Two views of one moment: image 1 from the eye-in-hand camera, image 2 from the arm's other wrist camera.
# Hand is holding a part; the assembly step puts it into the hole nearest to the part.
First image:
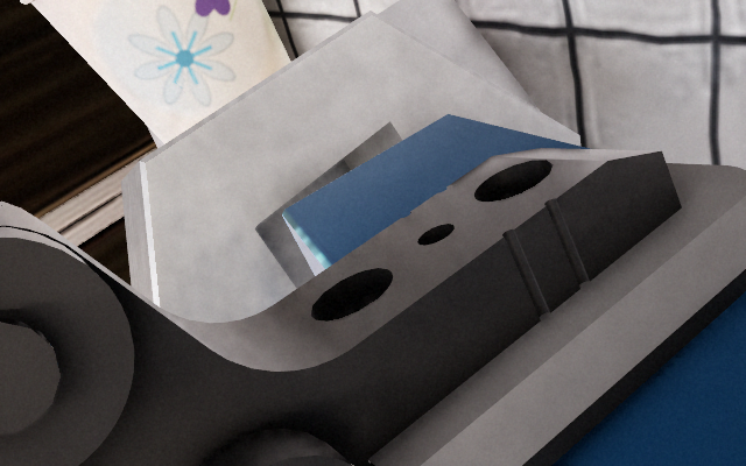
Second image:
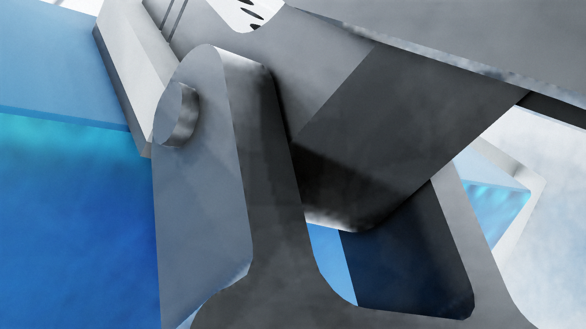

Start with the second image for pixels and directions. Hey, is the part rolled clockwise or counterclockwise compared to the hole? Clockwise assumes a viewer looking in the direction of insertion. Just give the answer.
Clockwise
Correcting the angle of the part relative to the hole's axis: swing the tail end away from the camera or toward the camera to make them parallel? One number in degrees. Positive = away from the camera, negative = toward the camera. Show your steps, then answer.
If it were straight, the part would be seen about 49° from end-on
It's seen about 33° from end-on
Its tail end leans 49 - 33 = 16° toward the camera, so its leading end points away from the camera
=> 16
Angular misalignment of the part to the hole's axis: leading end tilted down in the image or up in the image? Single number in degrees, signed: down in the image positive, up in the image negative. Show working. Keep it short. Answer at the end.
Leading end at (412, 242)
50 mm back along its center line: (262, 241)
If it were straight, that would be at (220, 240)
The difference has a component of 1.3 px down in the image
At about 5.23 px/mm, that's 1.3 / 5.23 = 0.2 mm
Its tail end leans asin(0.2 / 50) = 0° that way
=> 0
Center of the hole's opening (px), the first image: (398, 282)
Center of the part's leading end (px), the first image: (422, 283)
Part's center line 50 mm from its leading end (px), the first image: (542, 392)
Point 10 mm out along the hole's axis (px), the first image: (419, 283)
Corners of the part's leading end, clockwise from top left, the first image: (276, 205), (444, 114), (549, 351), (402, 438)
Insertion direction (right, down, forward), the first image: [-0.37, 0.03, 0.93]
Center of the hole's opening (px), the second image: (446, 242)
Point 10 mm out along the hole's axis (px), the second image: (416, 242)
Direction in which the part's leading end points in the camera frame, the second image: [0.69, 0.09, 0.72]
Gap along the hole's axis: 11.0 mm
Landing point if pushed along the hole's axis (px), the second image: (446, 242)
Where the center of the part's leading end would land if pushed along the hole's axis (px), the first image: (399, 281)
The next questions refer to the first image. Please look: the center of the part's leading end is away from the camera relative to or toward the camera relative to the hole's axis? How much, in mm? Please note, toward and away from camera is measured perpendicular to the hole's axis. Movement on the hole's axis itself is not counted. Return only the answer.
Away, 0.2 mm
